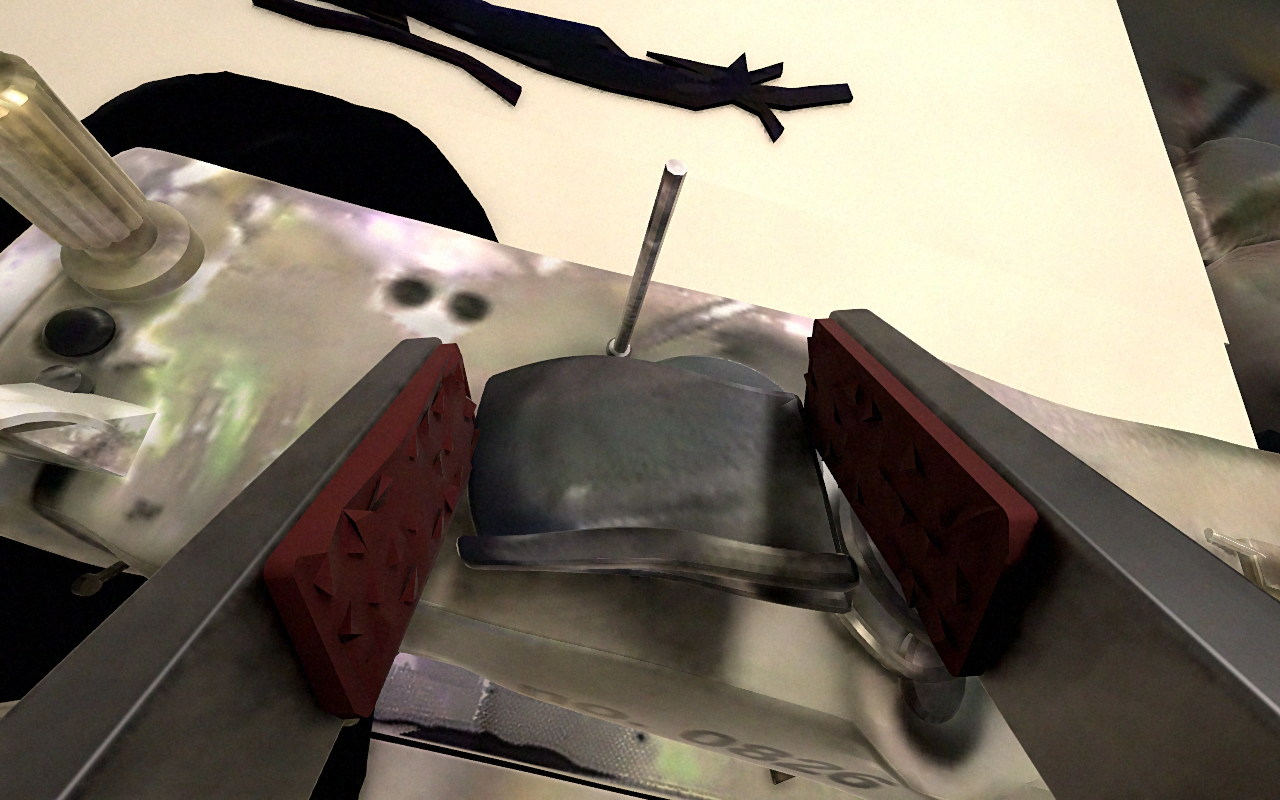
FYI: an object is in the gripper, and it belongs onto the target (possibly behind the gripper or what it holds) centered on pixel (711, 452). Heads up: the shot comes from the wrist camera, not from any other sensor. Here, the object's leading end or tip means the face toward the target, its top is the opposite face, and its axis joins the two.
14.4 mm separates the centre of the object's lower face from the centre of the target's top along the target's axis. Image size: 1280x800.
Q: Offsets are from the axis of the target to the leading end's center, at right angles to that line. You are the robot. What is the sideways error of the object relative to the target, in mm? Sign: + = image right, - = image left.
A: -13 mm
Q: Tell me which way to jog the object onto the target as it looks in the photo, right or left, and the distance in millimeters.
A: Right, 13 millimeters
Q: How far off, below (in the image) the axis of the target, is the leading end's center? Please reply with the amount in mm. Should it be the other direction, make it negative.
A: +7
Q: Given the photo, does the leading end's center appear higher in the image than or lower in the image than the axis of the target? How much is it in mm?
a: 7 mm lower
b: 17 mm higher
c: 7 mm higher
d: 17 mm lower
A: a
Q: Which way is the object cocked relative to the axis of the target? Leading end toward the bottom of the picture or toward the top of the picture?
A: down
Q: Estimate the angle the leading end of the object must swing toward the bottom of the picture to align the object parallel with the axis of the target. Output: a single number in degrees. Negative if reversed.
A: -5
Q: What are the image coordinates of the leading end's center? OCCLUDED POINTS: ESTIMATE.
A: (650, 465)
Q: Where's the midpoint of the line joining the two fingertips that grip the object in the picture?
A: (639, 386)
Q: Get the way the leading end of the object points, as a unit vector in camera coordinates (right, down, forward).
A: [0.03, 0.49, 0.87]
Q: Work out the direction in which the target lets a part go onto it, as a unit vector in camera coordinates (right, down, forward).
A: [-0.17, 0.41, 0.90]
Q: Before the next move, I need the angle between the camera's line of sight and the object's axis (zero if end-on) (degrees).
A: 22 degrees
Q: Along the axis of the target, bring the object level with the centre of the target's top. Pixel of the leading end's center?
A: (633, 491)
